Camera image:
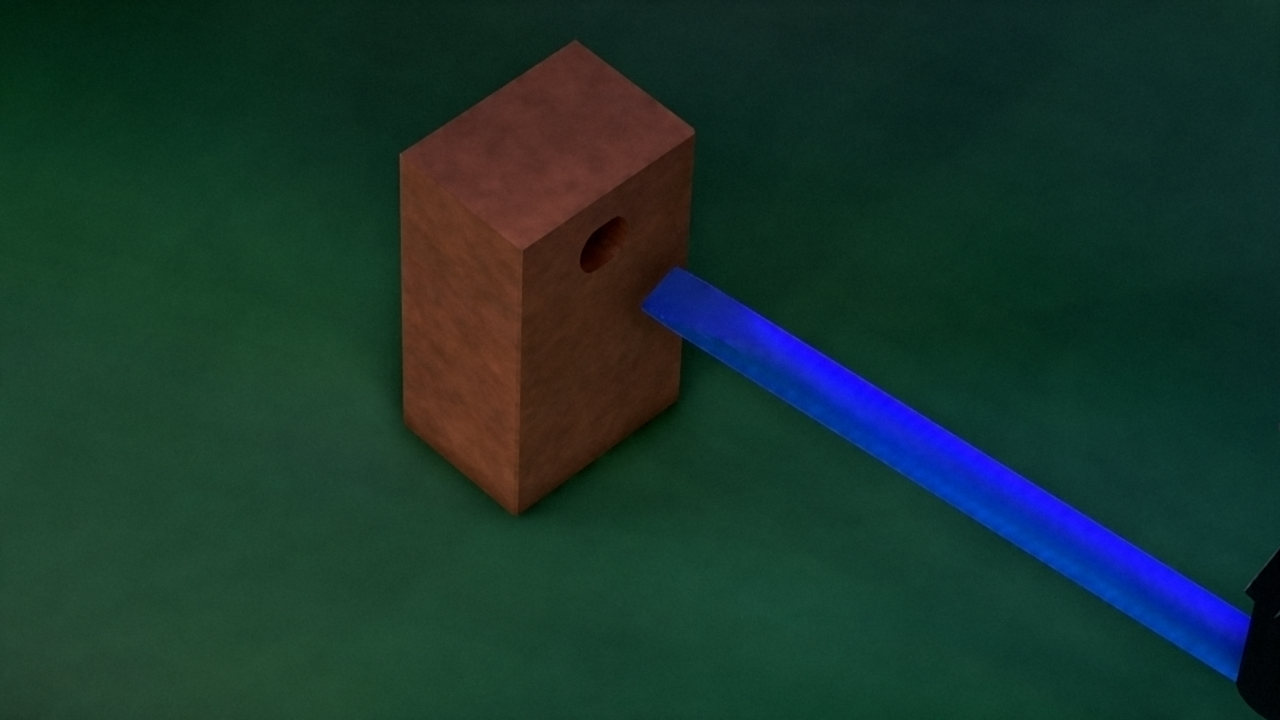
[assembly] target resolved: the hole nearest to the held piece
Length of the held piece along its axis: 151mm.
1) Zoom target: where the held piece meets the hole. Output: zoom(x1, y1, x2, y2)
zoom(550, 170, 800, 420)
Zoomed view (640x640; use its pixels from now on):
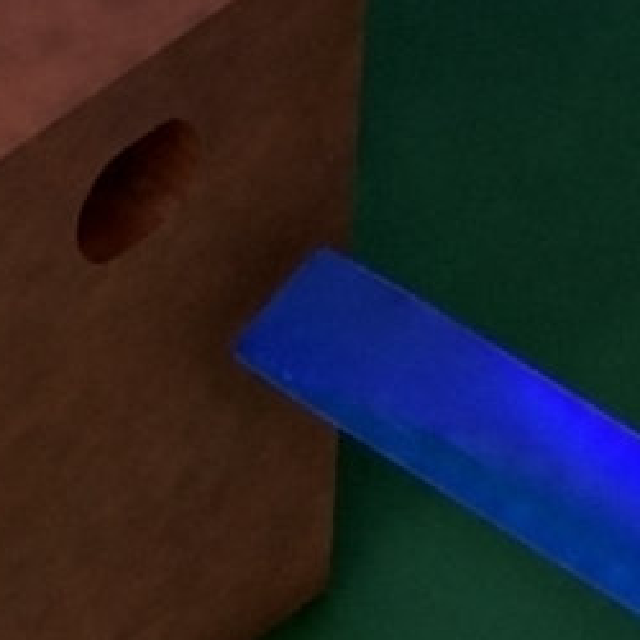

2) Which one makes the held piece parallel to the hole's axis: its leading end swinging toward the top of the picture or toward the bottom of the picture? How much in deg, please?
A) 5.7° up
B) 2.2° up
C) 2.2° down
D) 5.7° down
A

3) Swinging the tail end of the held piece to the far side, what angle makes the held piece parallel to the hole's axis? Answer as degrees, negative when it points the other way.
-3.2

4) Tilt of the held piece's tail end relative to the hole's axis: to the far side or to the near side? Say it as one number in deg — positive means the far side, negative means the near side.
3.2

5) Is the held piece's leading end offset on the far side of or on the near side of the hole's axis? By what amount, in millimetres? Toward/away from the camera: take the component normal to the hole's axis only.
far side, 7.6 mm

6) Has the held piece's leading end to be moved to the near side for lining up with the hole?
yes
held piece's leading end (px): (275, 299)
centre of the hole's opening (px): (138, 191)
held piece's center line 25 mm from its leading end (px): (631, 519)
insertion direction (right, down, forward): [-0.70, -0.55, 0.45]
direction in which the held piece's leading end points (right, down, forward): [-0.77, -0.49, 0.40]
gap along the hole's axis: 6.9 mm
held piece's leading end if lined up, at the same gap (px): (225, 259)
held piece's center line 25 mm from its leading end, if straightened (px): (597, 550)
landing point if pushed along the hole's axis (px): (189, 231)
